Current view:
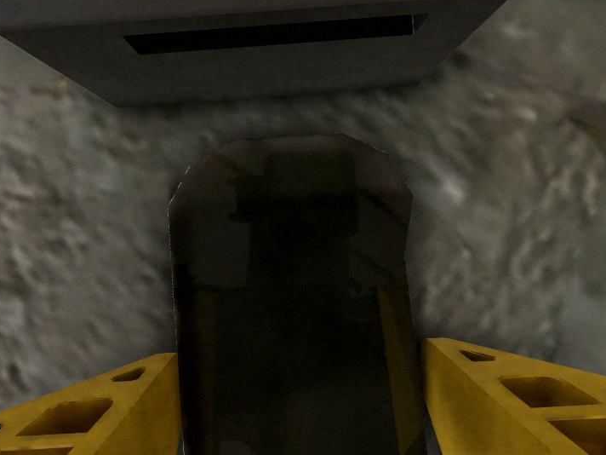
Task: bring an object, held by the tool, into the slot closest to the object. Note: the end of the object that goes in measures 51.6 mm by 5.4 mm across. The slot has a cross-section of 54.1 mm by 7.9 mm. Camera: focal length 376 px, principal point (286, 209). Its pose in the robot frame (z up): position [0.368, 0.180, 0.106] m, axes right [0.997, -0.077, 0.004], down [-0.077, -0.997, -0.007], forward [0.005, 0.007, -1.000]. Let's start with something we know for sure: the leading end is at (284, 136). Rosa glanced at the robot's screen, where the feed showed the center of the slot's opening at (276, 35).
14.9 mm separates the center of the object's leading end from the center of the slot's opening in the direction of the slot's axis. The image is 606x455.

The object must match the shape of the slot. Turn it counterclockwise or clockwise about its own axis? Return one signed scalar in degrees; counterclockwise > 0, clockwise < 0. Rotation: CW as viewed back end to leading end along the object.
-0.6
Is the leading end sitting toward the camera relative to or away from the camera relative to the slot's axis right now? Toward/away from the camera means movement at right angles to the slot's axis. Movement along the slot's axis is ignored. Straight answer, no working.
away
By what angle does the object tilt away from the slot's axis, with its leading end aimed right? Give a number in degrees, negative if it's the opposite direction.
-0.2
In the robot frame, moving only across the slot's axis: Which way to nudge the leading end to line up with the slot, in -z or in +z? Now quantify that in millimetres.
+z, 19 mm
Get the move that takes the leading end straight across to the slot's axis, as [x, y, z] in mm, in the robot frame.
[-0.2, 0.0, 19.4]
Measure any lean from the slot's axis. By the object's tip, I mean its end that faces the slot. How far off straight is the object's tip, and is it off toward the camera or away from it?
1.6°, toward the camera
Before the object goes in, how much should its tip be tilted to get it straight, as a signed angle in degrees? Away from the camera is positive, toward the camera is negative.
+1.6°
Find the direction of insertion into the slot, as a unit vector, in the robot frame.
[0.00, 1.00, 0.00]
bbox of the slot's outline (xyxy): [121, 13, 429, 54]
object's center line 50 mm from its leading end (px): (301, 345)
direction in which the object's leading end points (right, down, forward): [-0.08, -1.00, -0.02]
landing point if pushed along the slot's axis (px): (279, 73)
